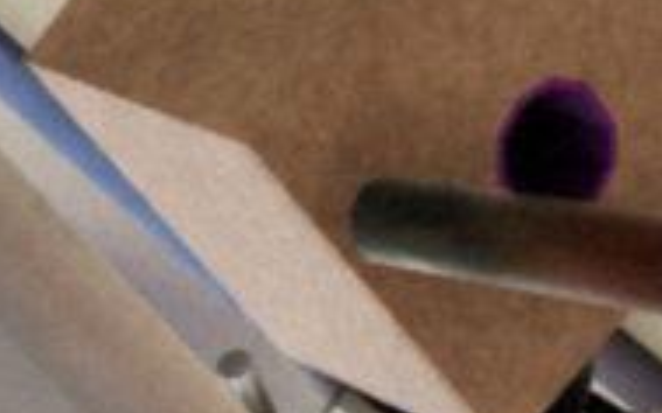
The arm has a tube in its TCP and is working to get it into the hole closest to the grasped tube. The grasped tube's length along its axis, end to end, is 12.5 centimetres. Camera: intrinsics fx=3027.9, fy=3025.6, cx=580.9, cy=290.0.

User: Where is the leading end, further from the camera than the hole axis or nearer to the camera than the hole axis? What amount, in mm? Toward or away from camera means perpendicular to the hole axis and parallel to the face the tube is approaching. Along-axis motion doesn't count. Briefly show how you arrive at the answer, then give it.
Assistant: Leading end at (384, 218), hole at (558, 151)
Gap along the axis ≈ 3.4 mm
Pushed straight in, it lands at (352, 205)
Its miss has a component of 174.9 px nearer to the camera
Scale that way ≈ 13.63 px/mm
Offset = 174.9 / 13.63 = 12.8 mm
Answer: 12.8 mm nearer
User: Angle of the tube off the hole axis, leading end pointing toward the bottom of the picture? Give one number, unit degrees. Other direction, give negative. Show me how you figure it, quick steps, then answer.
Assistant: Leading end at (384, 218)
20 mm back along its center line: (599, 260)
If it were straight, that would be at (595, 300)
The difference has a component of 38.9 px toward the top of the picture
At about 19.38 px/mm, that's 38.9 / 19.38 = 2.0 mm
Its rear end leans asin(2.0 / 20) = 6° that way, so its leading end points toward the bottom of the picture
Answer: 6
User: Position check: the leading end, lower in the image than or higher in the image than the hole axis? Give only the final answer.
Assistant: Lower
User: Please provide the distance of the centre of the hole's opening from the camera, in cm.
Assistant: 18.3 cm
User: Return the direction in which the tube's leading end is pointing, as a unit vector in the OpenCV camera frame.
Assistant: [-0.60, -0.13, 0.79]
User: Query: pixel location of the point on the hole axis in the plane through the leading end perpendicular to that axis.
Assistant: (591, 163)
